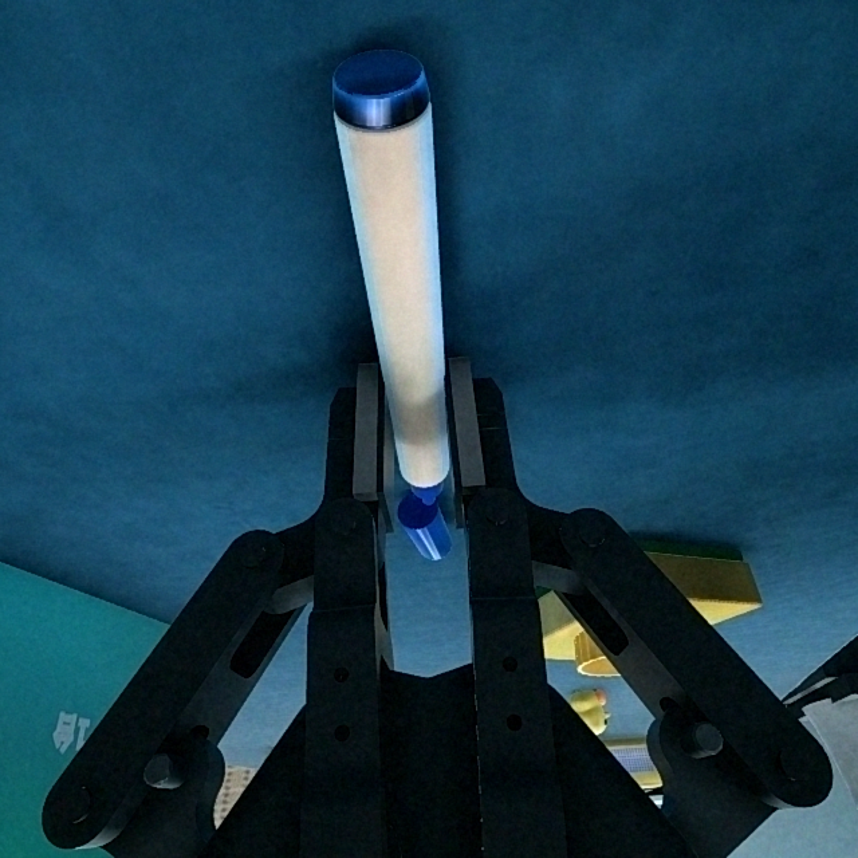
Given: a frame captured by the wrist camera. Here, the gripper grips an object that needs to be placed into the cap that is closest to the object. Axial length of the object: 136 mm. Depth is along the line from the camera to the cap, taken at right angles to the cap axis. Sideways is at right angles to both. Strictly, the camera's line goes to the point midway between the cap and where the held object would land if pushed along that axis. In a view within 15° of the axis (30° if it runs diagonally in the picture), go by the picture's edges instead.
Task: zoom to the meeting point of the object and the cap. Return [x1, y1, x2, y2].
[330, 420, 470, 560]
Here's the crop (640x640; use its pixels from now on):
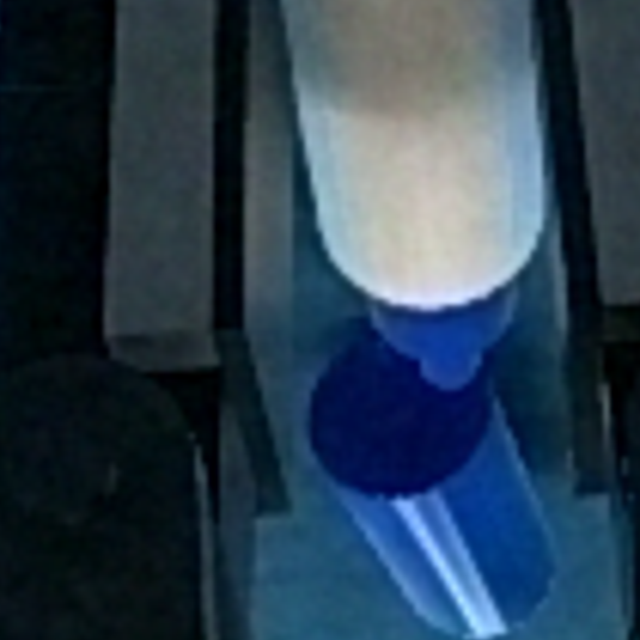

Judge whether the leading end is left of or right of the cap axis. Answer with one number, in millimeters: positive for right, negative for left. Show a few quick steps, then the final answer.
Leading end at (450,364), cap at (398,411)
Gap along the axis ≈ 6.5 mm
Pushed straight in, it lands at (468,402)
Its miss has a component of 66.2 px right
Scale that way ≈ 13.47 px/mm
Offset = 66.2 / 13.47 = 4.9 mm
=> 4.9

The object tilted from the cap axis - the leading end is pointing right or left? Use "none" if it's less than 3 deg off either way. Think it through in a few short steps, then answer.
Leading end at (450,364)
30 mm back along its center line: (424,149)
If it were straight, that would be at (351,156)
The difference has a component of 68.8 px right
At about 15.77 px/mm, that's 68.8 / 15.77 = 4.4 mm
Its rear end leans asin(4.4 / 30) = 8° that way, so its leading end points left
=> Left
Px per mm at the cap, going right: 13.5
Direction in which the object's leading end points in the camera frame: [0.05, 0.55, 0.83]
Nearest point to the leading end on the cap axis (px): (378,373)
